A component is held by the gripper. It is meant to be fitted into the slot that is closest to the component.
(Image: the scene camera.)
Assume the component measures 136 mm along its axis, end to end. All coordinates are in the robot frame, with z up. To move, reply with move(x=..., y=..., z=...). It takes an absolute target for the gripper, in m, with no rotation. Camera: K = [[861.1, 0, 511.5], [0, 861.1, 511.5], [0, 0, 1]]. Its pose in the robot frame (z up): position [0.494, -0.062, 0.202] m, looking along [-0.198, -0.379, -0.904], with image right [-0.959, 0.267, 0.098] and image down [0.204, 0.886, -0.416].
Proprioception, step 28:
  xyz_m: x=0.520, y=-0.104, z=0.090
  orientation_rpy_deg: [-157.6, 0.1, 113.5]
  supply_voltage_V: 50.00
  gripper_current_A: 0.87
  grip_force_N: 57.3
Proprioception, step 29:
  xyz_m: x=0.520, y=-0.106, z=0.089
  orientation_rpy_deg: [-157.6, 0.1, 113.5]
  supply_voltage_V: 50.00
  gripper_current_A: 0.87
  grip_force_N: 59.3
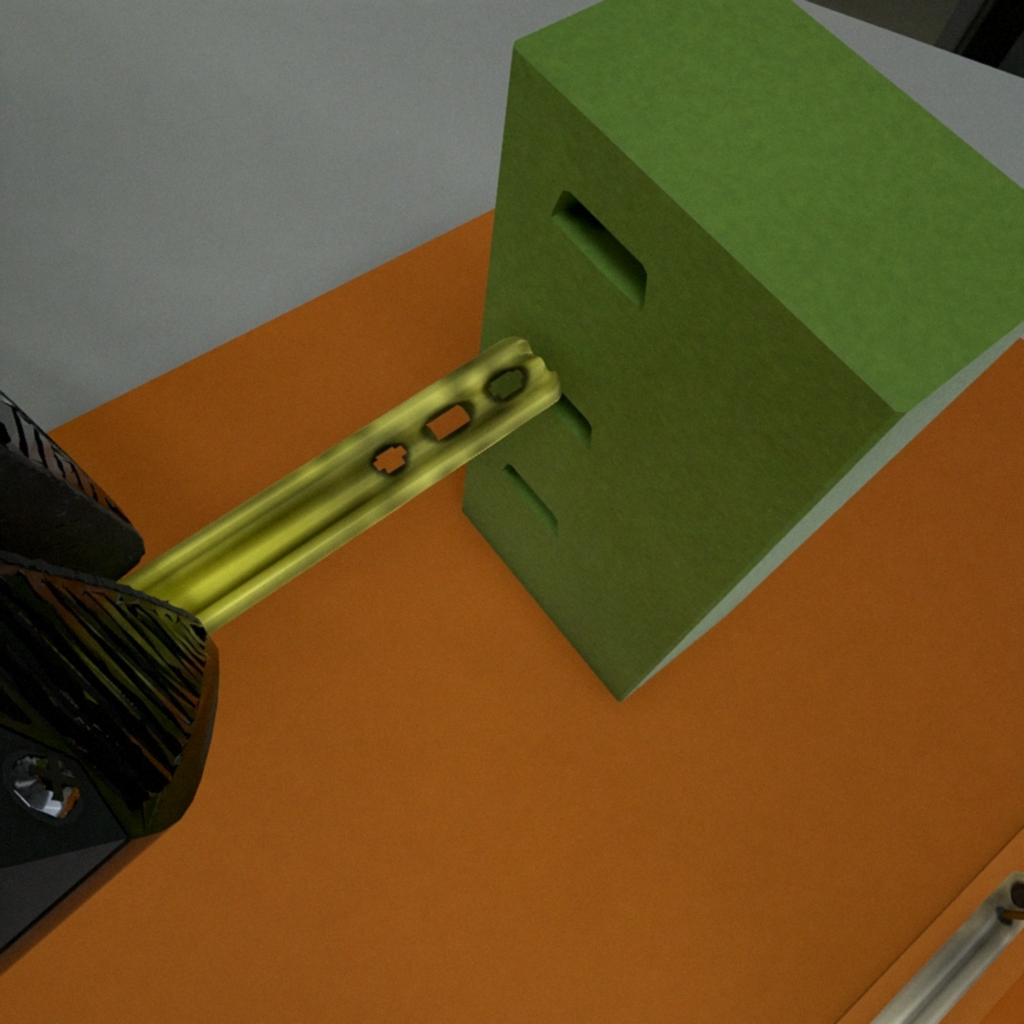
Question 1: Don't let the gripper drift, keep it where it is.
move(x=0.520, y=-0.106, z=0.089)

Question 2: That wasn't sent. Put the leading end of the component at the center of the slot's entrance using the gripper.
move(x=0.516, y=-0.104, z=0.079)

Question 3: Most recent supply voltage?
50.00 V
